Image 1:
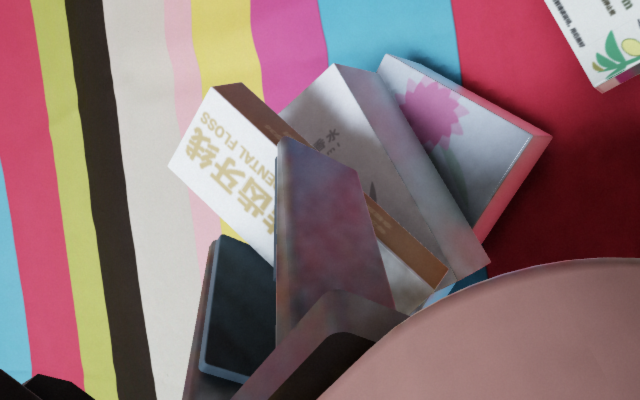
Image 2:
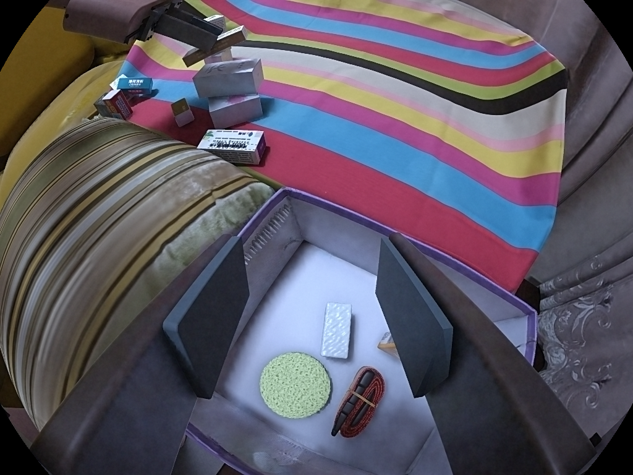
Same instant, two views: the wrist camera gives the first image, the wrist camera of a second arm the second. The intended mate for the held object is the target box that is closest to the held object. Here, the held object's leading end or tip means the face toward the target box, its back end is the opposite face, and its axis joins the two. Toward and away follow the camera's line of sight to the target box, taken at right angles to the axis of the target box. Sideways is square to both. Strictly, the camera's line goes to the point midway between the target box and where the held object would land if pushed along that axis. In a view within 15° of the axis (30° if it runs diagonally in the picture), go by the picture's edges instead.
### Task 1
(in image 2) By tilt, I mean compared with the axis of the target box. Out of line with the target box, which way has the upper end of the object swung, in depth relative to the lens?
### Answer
Away from the lens
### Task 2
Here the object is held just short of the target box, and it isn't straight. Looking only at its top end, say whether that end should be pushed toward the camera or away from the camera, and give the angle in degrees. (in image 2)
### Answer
Toward the camera, 6.1°
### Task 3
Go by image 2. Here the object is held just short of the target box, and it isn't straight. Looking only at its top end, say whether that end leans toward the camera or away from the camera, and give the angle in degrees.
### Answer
Away from the camera, 6.1°
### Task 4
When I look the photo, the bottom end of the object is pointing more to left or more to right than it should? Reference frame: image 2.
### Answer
right
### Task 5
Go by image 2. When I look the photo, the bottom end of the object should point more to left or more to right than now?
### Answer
left
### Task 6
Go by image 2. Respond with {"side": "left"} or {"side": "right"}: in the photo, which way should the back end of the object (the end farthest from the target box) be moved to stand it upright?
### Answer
{"side": "right"}
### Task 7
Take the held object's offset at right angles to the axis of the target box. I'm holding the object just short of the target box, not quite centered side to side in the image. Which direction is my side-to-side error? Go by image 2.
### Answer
Leftward.
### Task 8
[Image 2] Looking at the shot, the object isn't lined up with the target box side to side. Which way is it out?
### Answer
Left
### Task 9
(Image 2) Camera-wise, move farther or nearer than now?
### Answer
Farther
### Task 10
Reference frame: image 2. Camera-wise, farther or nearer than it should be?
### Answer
Nearer
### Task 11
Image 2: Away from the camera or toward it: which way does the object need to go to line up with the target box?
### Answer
away
